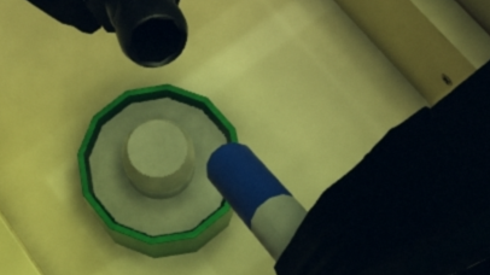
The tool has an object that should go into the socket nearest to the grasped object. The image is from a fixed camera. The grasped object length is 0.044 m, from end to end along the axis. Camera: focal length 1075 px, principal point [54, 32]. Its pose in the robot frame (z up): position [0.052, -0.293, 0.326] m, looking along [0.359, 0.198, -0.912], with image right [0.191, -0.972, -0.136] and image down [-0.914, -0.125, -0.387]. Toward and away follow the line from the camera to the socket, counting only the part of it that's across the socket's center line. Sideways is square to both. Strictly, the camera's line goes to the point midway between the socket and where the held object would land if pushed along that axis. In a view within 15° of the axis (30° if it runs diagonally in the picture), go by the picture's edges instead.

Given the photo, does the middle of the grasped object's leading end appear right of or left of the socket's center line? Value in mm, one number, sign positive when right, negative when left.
2.8

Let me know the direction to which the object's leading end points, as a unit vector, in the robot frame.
[0.63, 0.53, -0.56]

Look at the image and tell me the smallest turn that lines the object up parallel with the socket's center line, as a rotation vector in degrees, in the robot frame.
[-4, -5, -9]

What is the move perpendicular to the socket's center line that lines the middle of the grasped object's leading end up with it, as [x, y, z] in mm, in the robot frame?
[0.3, 3.9, 3.2]

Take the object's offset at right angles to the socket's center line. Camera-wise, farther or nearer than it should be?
Farther

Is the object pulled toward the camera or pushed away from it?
pushed

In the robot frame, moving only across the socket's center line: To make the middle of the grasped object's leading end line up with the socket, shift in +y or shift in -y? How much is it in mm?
+y, 3.9 mm

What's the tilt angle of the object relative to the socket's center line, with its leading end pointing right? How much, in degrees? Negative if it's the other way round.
-11

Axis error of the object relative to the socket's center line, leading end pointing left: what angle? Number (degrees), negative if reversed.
11

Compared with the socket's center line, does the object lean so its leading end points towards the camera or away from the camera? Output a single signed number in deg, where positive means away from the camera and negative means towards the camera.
1

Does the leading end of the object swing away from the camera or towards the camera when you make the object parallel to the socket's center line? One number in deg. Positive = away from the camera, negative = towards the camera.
-1
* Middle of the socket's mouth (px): [156, 42]
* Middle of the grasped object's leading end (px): [226, 161]
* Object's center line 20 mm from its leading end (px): [285, 229]
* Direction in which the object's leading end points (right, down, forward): [-0.32, -0.43, 0.85]

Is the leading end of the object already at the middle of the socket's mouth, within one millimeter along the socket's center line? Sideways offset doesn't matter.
No
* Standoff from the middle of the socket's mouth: 34.9 mm
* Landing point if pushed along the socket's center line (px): [176, 51]
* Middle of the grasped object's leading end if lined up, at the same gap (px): [204, 151]
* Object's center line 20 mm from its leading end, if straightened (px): [263, 241]
